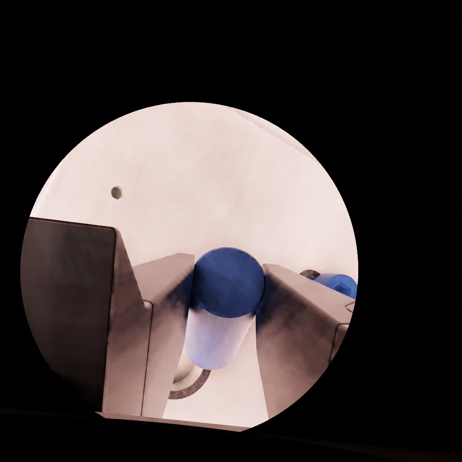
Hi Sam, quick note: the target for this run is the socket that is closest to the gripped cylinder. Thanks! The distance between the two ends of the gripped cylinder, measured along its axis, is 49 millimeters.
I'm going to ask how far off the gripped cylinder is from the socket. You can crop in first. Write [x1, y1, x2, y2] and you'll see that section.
[70, 182, 350, 462]
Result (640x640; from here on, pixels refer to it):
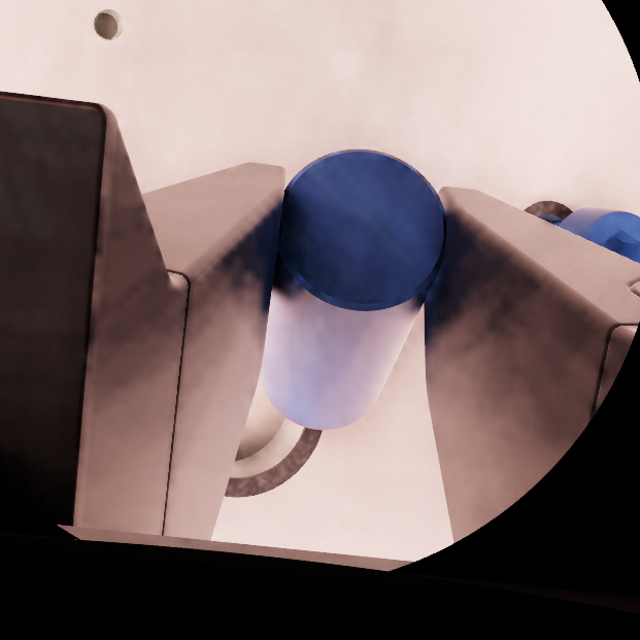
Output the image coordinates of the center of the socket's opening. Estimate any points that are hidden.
[246, 411]
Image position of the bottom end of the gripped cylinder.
[322, 367]
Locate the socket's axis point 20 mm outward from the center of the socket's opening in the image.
[297, 450]
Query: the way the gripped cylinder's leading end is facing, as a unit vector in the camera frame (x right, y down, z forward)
[-0.11, 0.45, 0.89]
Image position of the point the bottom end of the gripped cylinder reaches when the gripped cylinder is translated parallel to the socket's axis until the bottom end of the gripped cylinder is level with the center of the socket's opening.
[305, 358]
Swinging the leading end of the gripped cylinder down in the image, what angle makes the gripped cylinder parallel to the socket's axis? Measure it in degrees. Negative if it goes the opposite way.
-26
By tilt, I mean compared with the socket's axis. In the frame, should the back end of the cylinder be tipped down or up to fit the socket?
down
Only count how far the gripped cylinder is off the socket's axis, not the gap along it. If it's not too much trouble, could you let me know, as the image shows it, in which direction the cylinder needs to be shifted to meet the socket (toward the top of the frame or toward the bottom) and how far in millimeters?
Toward the bottom of the frame, 6.3 mm
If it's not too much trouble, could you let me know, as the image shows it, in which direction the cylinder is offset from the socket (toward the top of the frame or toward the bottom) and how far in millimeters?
Toward the top of the frame, 6.3 mm
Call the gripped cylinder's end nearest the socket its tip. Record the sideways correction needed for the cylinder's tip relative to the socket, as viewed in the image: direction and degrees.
Left, 14°
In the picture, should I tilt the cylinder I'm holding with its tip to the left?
Yes
